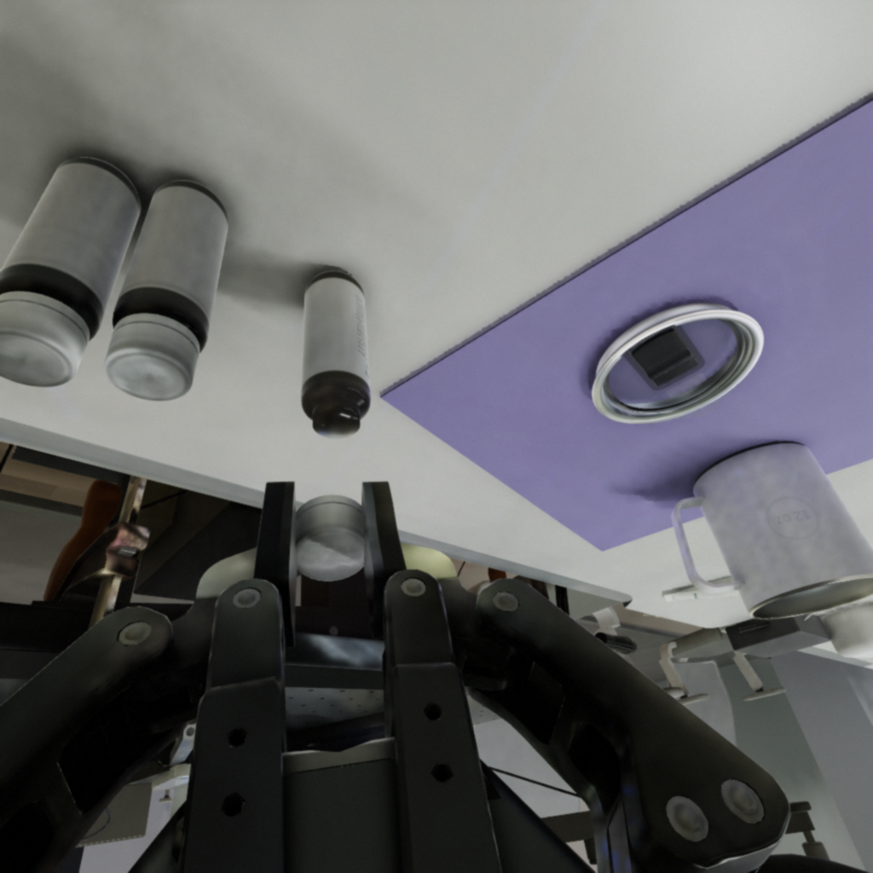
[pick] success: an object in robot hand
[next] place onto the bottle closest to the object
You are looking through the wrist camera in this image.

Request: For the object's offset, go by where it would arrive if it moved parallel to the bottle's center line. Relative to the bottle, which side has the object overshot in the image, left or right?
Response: Left

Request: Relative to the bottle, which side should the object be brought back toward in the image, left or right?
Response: Right

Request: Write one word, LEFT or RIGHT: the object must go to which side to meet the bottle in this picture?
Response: RIGHT

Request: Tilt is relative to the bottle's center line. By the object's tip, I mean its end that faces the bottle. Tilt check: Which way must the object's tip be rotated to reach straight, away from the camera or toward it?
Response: The tip must be rotated 20.9° toward the camera.

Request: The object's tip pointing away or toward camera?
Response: away

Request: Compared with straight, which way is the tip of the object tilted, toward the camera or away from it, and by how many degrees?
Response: Away from the camera, 20.9°

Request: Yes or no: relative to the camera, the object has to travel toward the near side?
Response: No

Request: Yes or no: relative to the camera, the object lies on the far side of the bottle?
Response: No
